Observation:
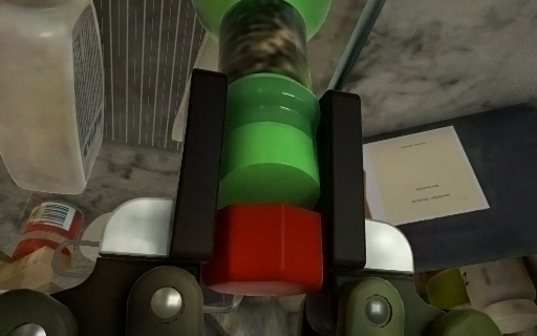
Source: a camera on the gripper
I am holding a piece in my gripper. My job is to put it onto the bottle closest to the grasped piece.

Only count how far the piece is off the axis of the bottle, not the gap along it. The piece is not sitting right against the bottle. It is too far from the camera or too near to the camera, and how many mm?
Too far from the camera, by 2.6 mm.
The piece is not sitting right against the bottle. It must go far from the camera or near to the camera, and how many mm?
Near to the camera, by 2.6 mm.
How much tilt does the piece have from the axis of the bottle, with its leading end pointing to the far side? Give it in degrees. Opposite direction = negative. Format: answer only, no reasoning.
-17
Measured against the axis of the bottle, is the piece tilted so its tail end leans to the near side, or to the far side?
Far side
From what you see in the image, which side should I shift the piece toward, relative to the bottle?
The right
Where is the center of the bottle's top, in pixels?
(267, 197)
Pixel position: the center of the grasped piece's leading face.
(264, 221)
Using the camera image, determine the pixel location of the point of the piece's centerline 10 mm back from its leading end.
(264, 271)
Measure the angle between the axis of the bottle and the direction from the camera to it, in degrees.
53
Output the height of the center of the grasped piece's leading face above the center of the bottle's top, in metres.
0.0040
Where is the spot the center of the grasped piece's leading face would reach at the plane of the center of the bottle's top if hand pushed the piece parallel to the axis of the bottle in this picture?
(264, 205)
